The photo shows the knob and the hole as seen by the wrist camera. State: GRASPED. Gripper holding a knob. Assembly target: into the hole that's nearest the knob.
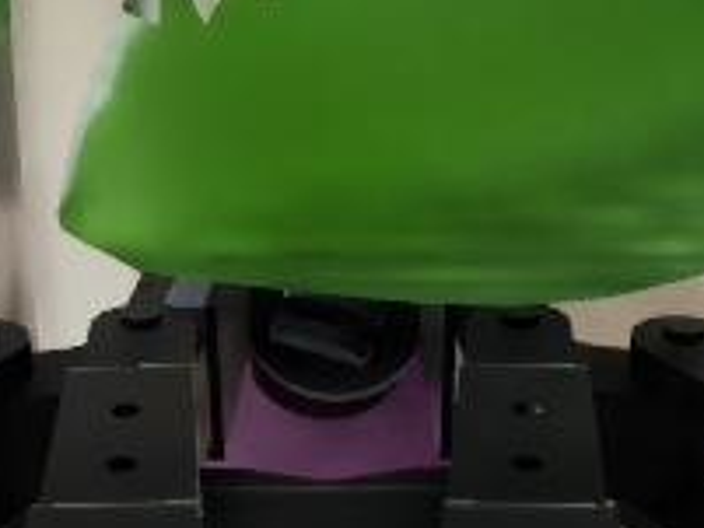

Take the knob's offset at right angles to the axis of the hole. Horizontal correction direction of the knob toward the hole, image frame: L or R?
L
